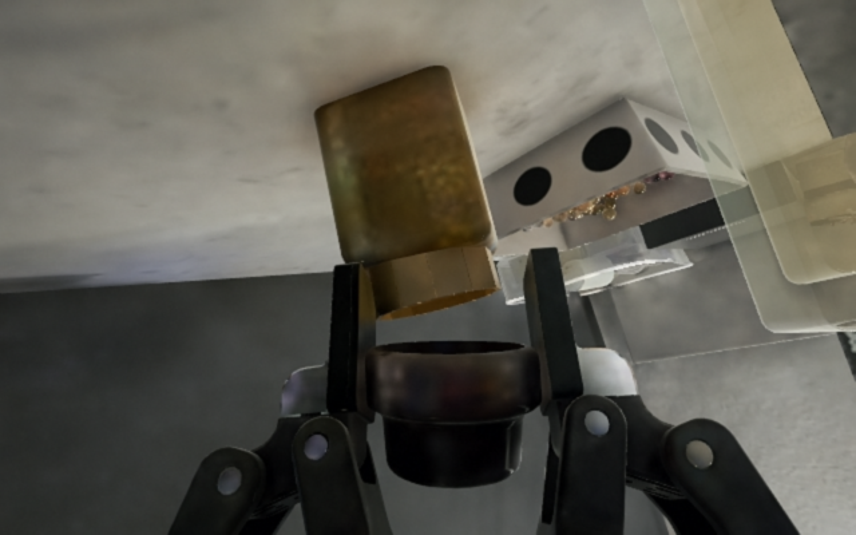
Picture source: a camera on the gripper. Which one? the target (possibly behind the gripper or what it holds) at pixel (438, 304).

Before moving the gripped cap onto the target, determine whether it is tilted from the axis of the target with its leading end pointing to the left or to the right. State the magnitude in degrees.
right, 13.3°
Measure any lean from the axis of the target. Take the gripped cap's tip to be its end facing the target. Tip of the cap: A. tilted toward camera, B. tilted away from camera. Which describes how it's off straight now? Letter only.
A
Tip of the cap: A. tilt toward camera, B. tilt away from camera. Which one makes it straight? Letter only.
B
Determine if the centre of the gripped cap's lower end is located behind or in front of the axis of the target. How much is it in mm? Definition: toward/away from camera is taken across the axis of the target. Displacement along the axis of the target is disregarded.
Unclear from this view: probably between 24 mm in front and 7 mm in front. A closer look or another angle would help.
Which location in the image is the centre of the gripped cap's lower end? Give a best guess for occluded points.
(450, 345)
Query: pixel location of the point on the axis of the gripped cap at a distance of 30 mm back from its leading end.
(452, 462)
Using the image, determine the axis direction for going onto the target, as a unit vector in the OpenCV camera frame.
[-0.24, -0.95, 0.18]
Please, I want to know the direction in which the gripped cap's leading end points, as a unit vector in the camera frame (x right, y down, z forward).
[-0.01, -1.00, 0.08]
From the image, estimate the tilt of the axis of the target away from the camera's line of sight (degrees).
84.4°
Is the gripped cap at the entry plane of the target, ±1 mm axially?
no
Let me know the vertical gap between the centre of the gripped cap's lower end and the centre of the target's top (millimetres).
13 mm
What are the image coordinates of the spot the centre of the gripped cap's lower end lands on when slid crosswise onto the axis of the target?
(449, 346)
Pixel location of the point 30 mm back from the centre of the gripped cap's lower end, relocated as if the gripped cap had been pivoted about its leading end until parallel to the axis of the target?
(479, 462)
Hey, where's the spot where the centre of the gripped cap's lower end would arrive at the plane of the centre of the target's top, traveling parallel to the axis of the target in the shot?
(438, 299)
